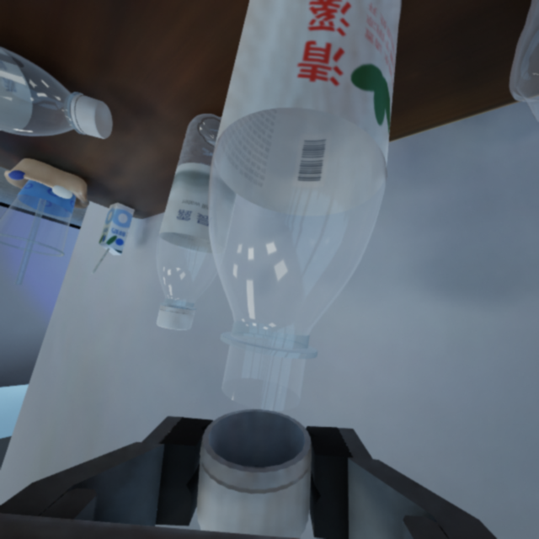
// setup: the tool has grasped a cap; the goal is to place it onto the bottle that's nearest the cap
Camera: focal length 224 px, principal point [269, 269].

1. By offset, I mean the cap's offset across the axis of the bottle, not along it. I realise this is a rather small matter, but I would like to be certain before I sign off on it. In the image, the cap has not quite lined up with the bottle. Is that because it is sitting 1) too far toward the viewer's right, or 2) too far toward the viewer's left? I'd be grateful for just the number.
1
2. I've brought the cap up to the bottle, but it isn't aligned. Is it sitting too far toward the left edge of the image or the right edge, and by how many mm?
The right edge, 0.9 mm
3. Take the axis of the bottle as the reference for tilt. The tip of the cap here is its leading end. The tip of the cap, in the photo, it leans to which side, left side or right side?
left
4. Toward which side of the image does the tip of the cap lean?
Left
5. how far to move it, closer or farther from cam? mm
farther, 7.8 mm
